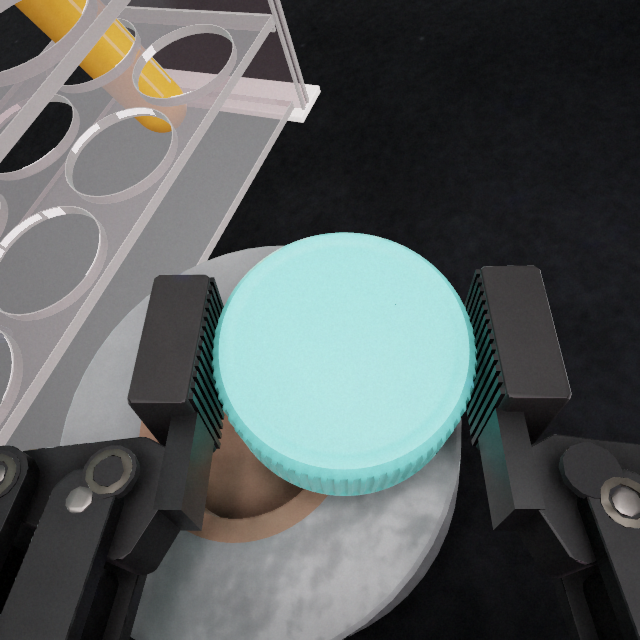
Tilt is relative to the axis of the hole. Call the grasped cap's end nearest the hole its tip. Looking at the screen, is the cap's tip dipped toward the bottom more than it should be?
No
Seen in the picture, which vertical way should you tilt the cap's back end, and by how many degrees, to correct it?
Up, 4°
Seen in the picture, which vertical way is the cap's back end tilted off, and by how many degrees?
Down, 4°
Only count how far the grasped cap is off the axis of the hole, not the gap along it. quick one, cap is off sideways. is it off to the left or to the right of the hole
to the right
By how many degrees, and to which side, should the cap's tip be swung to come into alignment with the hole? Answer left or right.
10 degrees, right
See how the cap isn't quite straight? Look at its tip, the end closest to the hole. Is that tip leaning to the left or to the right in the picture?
Left
